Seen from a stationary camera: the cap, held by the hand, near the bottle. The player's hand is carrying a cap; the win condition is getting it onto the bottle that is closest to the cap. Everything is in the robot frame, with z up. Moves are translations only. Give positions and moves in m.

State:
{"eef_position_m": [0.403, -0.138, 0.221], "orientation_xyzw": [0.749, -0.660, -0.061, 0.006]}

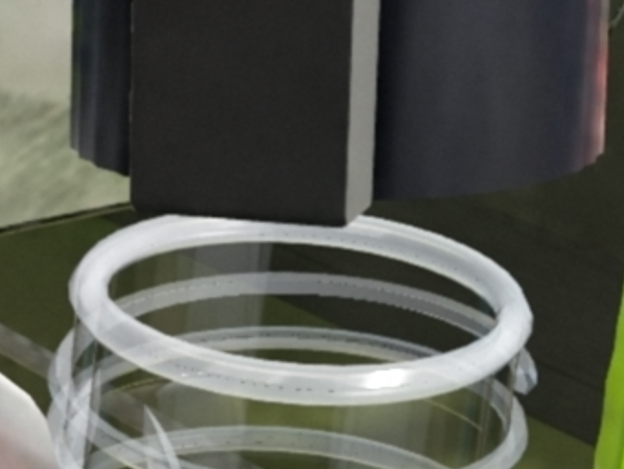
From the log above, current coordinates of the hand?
[0.403, -0.138, 0.221]
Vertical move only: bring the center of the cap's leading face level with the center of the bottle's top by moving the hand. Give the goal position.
[0.403, -0.138, 0.213]
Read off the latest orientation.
[0.749, -0.660, -0.061, 0.006]
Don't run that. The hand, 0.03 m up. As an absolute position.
[0.403, -0.138, 0.251]
